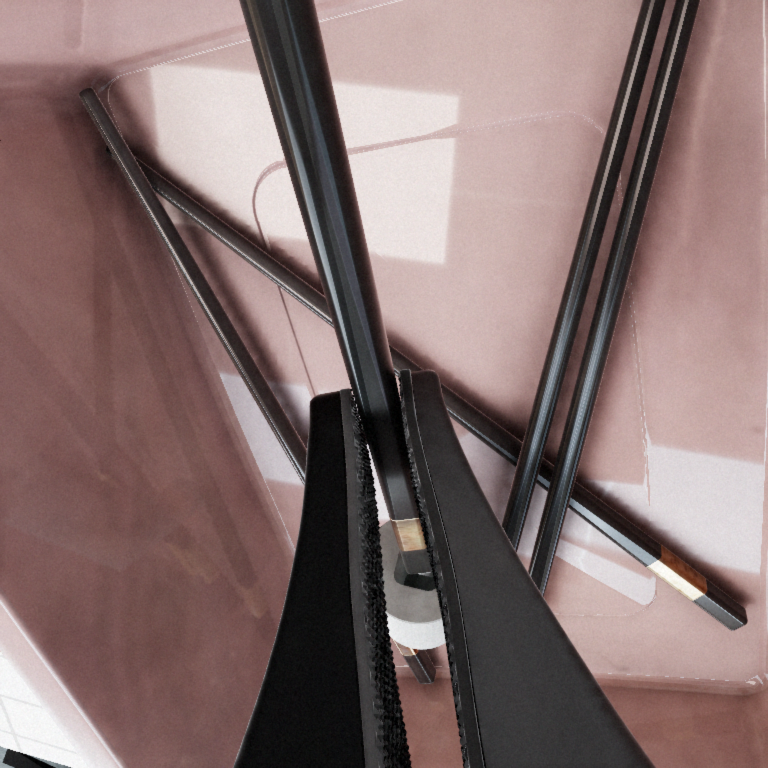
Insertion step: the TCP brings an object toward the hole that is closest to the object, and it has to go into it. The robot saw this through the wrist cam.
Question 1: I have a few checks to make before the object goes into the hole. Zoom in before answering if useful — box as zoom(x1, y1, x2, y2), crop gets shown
zoom(360, 500, 470, 610)
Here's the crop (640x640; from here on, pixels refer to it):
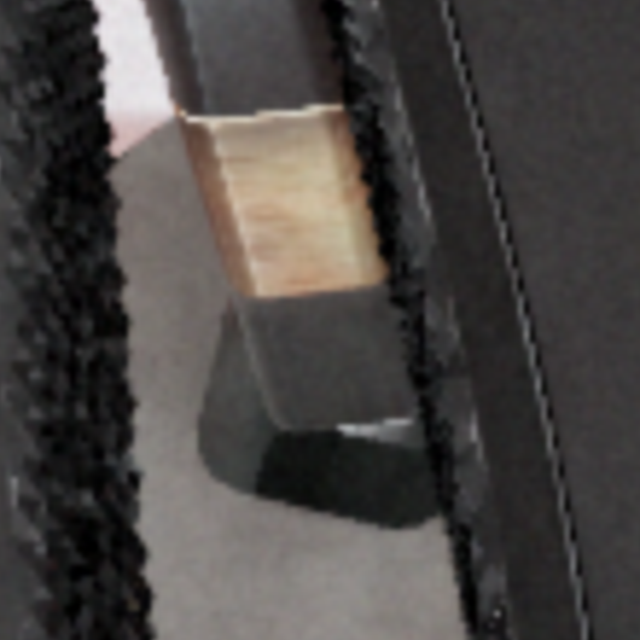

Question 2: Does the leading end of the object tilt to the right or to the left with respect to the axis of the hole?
Right

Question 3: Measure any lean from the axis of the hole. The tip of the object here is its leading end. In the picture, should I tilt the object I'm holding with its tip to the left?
Yes

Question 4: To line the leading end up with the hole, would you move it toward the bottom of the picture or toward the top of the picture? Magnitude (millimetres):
0.5 mm down

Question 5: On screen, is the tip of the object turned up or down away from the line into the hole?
down

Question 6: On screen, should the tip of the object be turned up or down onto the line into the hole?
up

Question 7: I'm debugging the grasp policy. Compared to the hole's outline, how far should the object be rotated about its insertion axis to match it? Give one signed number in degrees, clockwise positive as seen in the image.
19°

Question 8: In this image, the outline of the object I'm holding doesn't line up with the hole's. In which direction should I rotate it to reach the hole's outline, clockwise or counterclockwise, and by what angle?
Clockwise, 19°.

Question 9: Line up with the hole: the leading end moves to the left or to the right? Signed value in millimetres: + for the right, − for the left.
-0.1
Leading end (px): (342, 352)
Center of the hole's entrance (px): (341, 381)
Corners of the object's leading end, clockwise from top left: (254, 283), (413, 264), (432, 422), (269, 441)
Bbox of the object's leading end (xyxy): [254, 264, 432, 441]
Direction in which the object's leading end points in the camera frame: [0.12, 0.52, 0.85]

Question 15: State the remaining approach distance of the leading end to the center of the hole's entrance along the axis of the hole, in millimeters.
Hard to tell from nearly end-on: probably 0 to 11 mm. A side view would settle it.
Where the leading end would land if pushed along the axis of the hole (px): (343, 370)
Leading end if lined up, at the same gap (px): (340, 363)
